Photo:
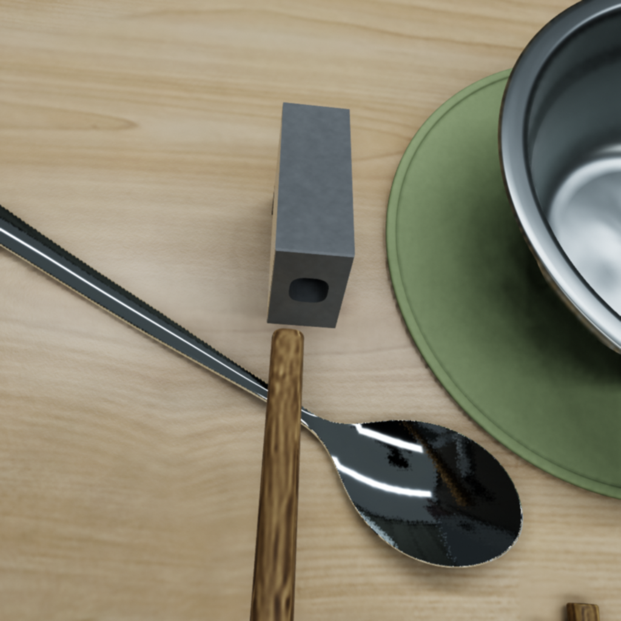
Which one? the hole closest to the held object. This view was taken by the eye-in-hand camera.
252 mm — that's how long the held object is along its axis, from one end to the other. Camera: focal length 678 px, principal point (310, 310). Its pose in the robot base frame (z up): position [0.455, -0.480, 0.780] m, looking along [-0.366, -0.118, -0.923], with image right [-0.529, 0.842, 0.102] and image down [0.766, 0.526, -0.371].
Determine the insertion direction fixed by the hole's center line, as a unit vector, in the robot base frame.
[-0.84, -0.49, -0.24]
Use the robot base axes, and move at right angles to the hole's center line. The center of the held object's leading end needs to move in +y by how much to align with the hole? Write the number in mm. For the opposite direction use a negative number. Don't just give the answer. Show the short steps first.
Move right ≈ 4.6 mm, along [-0.52, 0.85, 0.08]
Move away from the camera ≈ 0.6 mm, along [0.16, 0.19, -0.97]
y: 4.6 × 0.85 + 0.6 × 0.19 = 4.0 mm
Answer: 4.0
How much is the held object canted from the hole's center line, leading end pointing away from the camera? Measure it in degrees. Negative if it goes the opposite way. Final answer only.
14
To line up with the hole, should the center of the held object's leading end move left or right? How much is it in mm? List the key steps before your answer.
Leading end at (287, 338), hole at (308, 290)
Gap along the axis ≈ 14.4 mm
Pushed straight in, it lands at (289, 288)
Its miss has a component of 19.0 px left
Scale that way ≈ 4.16 px/mm
Offset = 19.0 / 4.16 = 4.6 mm
Answer: 4.6 mm right
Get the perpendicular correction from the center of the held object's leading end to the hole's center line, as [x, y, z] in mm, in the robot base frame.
[-2.3, 4.0, -0.2]
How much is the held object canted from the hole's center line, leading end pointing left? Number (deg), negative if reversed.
-1
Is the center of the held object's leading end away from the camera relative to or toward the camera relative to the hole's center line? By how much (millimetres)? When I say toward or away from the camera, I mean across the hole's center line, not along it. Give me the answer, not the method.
0.6 mm toward
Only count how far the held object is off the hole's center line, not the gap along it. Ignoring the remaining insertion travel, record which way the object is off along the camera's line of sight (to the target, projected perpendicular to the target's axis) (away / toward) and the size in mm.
Toward, 0.6 mm
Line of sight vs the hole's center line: 53°
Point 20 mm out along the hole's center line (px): (307, 361)
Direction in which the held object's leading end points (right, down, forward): [0.01, -0.65, 0.76]
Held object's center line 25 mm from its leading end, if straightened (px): (284, 440)
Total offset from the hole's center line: 4.6 mm
